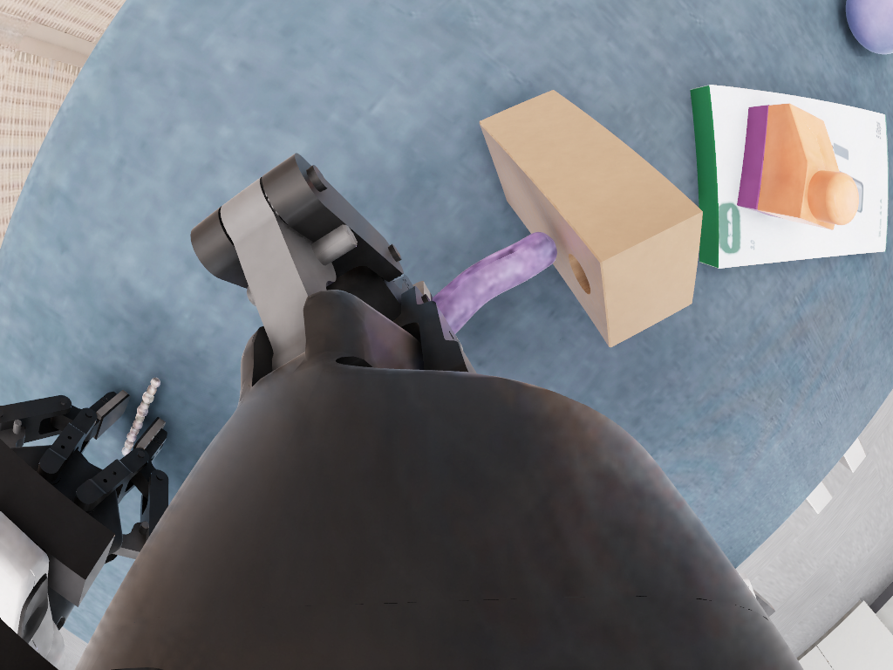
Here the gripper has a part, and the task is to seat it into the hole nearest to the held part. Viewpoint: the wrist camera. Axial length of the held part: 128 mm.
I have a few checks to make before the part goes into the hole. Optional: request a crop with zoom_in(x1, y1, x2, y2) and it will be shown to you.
zoom_in(420, 110, 640, 330)
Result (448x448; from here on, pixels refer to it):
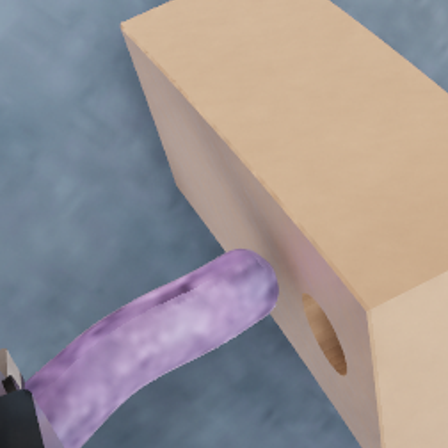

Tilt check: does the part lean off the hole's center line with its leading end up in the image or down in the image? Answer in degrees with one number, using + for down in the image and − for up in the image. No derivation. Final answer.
-4

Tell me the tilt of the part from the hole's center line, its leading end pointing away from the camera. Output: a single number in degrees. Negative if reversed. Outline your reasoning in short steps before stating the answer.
If it were straight, the part would be seen about 78° from end-on
It's seen about 67° from end-on
Its tail end leans 78 - 67 = 11° towards the camera, so its leading end points away from the camera
Answer: 11

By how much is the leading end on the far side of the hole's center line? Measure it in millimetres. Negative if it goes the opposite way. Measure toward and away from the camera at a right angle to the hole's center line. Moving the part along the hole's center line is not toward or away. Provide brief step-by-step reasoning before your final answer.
Leading end at (270, 271), hole at (324, 334)
Gap along the axis ≈ 2.5 mm
Pushed straight in, it lands at (281, 266)
Its miss has a component of 8.0 px away from the camera
Scale that way ≈ 1.13 px/mm
Offset = 8.0 / 1.13 = 7.1 mm
Answer: 7.1

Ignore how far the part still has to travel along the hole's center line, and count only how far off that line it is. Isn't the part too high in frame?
Yes

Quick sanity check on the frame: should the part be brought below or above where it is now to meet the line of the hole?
Below

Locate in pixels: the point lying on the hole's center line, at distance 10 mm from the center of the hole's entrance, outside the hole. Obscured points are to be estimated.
(278, 357)

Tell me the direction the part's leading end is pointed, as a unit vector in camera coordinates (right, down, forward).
[0.86, -0.51, 0.09]

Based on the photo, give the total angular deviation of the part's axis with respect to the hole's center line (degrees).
11 degrees
